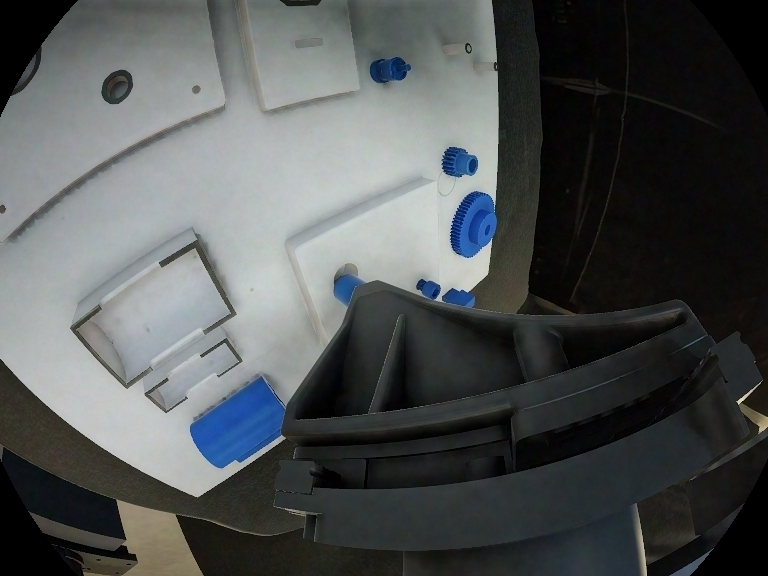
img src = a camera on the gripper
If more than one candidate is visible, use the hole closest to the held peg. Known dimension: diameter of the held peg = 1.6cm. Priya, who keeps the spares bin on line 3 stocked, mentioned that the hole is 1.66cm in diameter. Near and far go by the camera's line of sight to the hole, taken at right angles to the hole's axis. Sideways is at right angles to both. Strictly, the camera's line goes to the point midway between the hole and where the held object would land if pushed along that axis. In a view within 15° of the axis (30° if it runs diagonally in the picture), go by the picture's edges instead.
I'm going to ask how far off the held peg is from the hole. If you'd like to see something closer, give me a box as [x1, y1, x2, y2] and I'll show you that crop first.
[300, 220, 400, 320]
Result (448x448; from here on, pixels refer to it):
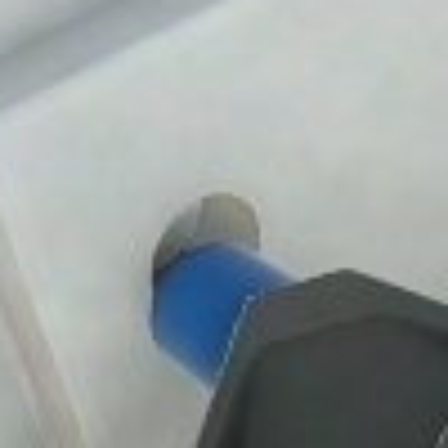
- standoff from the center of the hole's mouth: 10.6 mm
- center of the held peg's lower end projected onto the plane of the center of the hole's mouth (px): (158, 269)
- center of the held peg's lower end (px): (209, 305)
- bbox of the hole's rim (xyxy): [152, 195, 260, 317]
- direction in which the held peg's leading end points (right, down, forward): [-0.57, -0.33, 0.75]
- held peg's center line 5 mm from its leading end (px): (229, 320)
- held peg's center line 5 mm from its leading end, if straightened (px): (234, 324)
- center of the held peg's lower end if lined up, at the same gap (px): (259, 291)
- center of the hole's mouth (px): (207, 257)
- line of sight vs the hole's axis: 44 deg
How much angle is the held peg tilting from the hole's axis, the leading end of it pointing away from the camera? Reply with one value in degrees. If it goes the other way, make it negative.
11
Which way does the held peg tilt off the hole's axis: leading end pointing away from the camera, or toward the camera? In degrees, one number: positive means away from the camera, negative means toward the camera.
11
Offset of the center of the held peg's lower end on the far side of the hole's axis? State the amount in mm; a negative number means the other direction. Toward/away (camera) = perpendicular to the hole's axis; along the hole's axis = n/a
-5.7
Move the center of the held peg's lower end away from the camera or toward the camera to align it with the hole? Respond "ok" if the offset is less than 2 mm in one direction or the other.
away
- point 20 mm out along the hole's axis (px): (308, 324)
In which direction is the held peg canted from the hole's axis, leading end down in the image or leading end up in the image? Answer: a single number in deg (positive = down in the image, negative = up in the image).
1
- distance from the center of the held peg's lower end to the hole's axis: 7.4 mm
